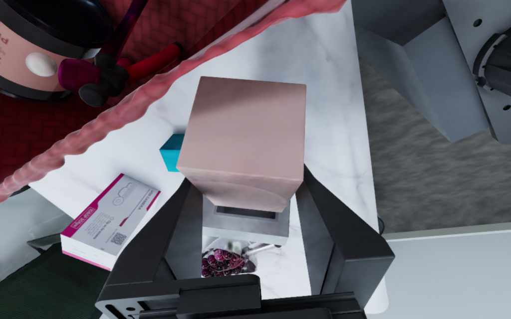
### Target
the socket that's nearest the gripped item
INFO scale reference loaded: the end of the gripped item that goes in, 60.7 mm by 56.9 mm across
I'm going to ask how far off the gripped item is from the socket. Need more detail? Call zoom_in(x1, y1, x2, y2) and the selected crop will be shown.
zoom_in(140, 20, 400, 280)
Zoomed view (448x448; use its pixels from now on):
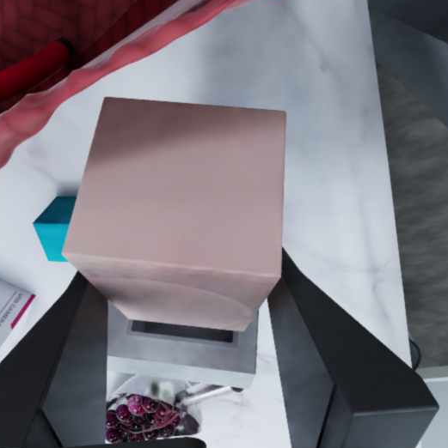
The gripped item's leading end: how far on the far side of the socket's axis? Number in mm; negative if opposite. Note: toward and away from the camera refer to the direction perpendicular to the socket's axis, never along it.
-6
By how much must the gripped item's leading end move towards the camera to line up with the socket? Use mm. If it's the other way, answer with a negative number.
-6
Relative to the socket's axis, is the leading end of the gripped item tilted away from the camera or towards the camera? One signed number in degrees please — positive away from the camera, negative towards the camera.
9
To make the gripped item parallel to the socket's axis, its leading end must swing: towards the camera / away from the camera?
towards
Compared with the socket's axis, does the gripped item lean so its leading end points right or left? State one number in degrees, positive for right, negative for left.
-1
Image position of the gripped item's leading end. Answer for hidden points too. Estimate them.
(192, 273)
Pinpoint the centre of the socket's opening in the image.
(188, 292)
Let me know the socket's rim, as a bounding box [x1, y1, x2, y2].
[130, 248, 239, 342]
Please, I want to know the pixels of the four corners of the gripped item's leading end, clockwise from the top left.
(145, 221), (250, 231), (244, 332), (127, 319)
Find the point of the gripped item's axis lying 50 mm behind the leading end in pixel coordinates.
(188, 238)
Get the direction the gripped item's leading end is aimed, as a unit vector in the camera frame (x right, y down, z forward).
[0.01, 0.38, 0.93]
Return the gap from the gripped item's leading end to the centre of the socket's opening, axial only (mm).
37 mm
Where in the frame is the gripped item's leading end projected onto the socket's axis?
(183, 265)
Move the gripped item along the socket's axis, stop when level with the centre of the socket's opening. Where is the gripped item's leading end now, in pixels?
(195, 299)
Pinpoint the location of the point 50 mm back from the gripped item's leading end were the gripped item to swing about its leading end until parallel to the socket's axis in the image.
(185, 221)
